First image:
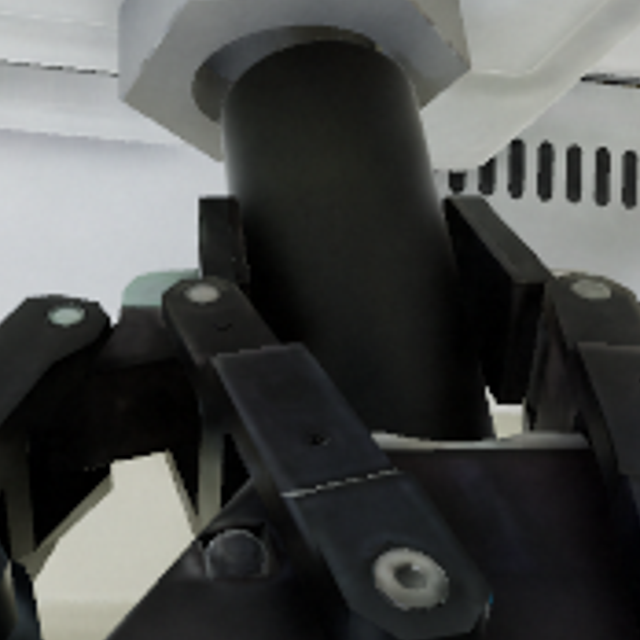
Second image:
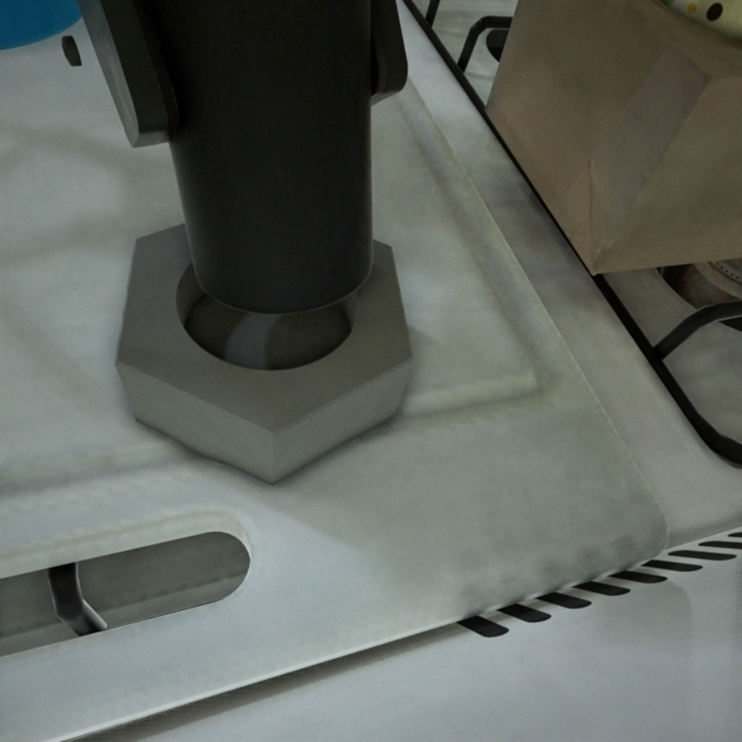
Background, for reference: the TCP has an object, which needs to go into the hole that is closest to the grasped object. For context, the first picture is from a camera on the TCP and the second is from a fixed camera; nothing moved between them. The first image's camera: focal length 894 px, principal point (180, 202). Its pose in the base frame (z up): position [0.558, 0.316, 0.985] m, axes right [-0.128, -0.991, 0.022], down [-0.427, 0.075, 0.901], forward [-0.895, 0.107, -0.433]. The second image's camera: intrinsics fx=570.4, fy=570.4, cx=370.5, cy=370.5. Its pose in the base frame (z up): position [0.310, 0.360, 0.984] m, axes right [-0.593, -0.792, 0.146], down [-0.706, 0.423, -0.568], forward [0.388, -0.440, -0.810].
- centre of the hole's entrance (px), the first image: (291, 86)
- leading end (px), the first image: (316, 112)
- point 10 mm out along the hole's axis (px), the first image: (295, 126)
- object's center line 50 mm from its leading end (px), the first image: (347, 306)
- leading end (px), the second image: (286, 267)
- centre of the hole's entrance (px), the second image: (269, 296)
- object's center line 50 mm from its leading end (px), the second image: (258, 24)
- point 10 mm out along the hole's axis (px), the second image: (269, 266)
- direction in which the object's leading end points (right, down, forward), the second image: [0.00, 0.75, 0.66]
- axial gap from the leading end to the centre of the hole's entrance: 7 mm
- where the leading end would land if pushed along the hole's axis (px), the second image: (285, 288)
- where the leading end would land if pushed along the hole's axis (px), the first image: (313, 83)
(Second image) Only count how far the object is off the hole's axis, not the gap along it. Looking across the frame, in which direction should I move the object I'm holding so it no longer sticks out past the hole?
To the left.
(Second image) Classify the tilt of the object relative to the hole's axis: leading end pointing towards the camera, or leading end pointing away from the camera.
towards
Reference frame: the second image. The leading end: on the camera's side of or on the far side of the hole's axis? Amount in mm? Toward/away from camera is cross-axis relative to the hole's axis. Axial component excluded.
far side, 3 mm
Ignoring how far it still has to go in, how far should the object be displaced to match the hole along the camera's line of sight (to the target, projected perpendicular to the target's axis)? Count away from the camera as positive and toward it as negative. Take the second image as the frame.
-3 mm
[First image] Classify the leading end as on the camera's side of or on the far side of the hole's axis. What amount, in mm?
0 mm
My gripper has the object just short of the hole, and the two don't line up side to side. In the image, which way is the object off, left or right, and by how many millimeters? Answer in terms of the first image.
Right, 5 mm
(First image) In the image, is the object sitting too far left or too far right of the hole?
Right
